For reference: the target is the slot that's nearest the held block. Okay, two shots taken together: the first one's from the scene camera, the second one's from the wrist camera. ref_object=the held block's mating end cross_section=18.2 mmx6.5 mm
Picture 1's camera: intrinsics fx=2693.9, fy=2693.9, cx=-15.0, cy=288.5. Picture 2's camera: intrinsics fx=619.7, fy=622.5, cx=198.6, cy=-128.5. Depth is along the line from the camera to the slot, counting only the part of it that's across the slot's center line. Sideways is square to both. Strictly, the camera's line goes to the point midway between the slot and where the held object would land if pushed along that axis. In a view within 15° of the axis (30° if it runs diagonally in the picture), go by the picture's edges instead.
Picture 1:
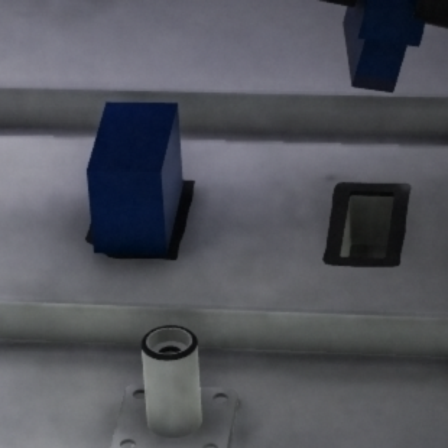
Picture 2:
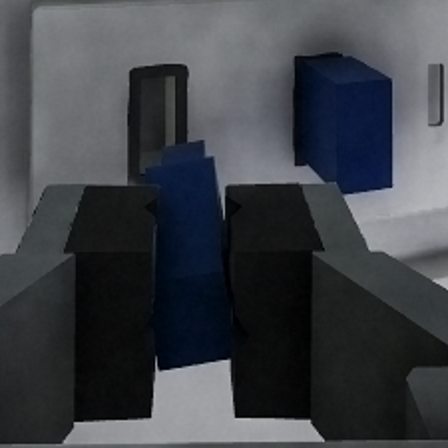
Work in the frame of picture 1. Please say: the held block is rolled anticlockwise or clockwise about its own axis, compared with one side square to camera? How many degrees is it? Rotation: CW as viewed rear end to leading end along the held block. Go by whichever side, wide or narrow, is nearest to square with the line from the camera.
anticlockwise, 13°
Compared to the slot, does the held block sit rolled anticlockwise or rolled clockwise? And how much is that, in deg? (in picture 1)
anticlockwise, 10°
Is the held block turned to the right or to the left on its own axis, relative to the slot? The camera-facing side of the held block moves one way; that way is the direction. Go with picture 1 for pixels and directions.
right
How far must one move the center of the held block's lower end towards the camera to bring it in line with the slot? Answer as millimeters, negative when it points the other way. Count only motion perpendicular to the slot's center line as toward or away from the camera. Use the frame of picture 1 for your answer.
-0.2
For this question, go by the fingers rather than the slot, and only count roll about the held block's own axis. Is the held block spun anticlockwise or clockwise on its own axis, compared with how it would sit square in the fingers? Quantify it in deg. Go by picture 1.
anticlockwise, 10°
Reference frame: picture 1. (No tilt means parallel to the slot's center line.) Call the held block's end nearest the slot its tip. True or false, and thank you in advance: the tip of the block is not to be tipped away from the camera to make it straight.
True
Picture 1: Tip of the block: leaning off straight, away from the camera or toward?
Away
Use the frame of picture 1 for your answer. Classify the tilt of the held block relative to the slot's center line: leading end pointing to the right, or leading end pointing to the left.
left
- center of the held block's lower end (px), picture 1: x=367, y=57
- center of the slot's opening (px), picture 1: x=367, y=223
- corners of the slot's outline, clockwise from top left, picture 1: x=349, y=190, x=395, y=191, x=386, y=258, x=338, y=257
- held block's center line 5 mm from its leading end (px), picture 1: x=375, y=30
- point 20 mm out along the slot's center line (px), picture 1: x=365, y=118
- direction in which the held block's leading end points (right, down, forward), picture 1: [-0.15, 0.78, 0.61]
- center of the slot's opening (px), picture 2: x=158, y=125
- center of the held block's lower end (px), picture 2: x=193, y=203
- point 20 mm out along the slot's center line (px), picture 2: x=180, y=170
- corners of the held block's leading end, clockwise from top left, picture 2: x=162, y=146, x=204, y=139, x=223, y=259, x=181, y=267
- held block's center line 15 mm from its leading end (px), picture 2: x=192, y=262
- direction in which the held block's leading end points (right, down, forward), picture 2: [0.00, 0.03, 1.00]
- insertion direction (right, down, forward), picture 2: [-0.25, 0.01, 0.97]
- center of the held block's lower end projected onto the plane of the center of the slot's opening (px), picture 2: x=156, y=125
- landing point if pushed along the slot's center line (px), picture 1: x=370, y=224
